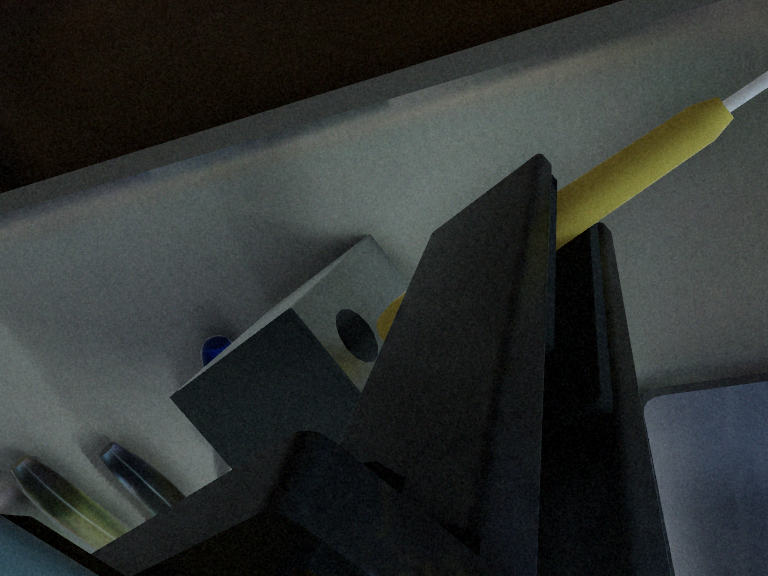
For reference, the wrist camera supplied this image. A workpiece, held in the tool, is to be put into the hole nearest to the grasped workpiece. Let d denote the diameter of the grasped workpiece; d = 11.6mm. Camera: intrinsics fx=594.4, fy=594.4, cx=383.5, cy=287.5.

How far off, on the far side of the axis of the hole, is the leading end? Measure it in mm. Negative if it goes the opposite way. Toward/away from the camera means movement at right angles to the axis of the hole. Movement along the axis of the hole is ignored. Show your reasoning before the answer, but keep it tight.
Leading end at (384, 335), hole at (357, 335)
Gap along the axis ≈ 4.2 mm
Pushed straight in, it lands at (372, 343)
Its miss has a component of 8.3 px away from the camera
Scale that way ≈ 2.12 px/mm
Offset = 8.3 / 2.12 = 3.9 mm
So: 3.9
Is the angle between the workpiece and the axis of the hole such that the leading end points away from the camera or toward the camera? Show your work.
Leading end at (384, 335)
50 mm back along its center line: (554, 221)
If it were straight, that would be at (563, 220)
The difference has a component of 5.4 px toward the camera
At about 0.87 px/mm, that's 5.4 / 0.87 = 6.2 mm
Its back end leans asin(6.2 / 50) = 7° that way, so its leading end points away from the camera
So: Away
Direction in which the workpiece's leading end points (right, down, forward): [-0.67, 0.49, 0.55]
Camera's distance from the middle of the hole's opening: 14.4 cm
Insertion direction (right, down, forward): [-0.73, 0.51, 0.45]
